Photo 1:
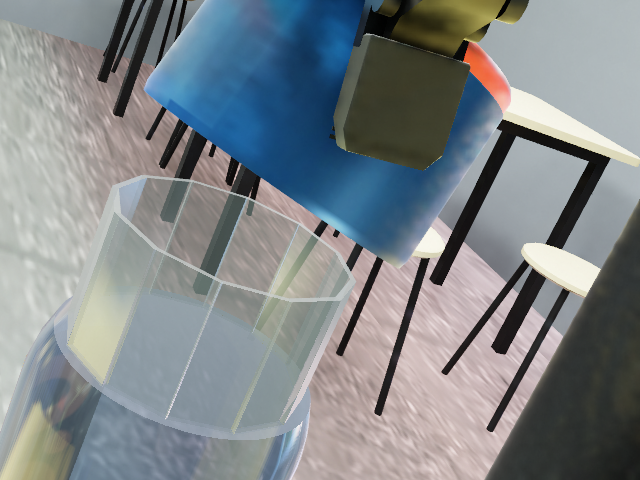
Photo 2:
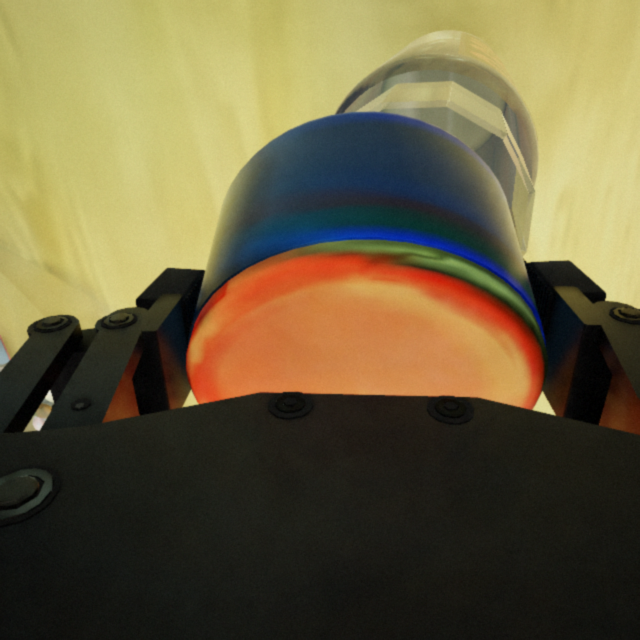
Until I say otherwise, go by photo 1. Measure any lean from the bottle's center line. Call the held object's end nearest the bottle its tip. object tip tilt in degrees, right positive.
-12.5

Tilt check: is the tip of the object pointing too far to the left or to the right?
left

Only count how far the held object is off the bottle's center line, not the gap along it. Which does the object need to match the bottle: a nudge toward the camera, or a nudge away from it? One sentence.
It needs a nudge away from the camera.

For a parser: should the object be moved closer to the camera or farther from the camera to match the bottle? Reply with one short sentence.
It should be moved farther from the camera.

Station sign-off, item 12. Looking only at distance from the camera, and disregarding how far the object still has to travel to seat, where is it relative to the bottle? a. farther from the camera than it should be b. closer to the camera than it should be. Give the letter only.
b

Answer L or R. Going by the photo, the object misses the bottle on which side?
R

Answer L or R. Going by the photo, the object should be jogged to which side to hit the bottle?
L

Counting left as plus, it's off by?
-2.8 mm

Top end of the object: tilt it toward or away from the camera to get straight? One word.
toward

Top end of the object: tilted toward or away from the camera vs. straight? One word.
away
